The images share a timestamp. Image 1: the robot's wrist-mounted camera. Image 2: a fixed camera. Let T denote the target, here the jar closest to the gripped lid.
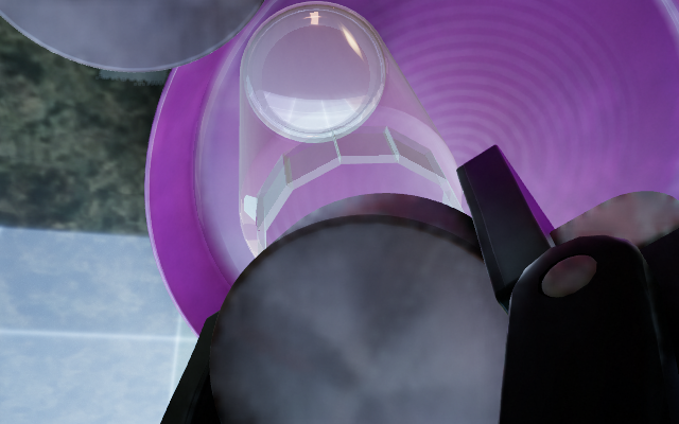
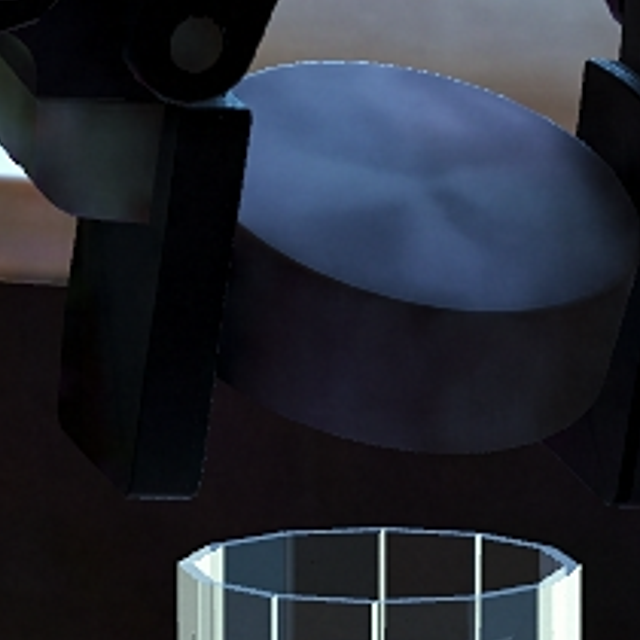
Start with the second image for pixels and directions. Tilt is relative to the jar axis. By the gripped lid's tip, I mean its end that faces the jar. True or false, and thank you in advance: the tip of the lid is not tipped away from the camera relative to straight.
False
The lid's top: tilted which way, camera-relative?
Toward the camera.
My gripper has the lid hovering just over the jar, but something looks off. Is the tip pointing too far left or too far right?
Too far left.
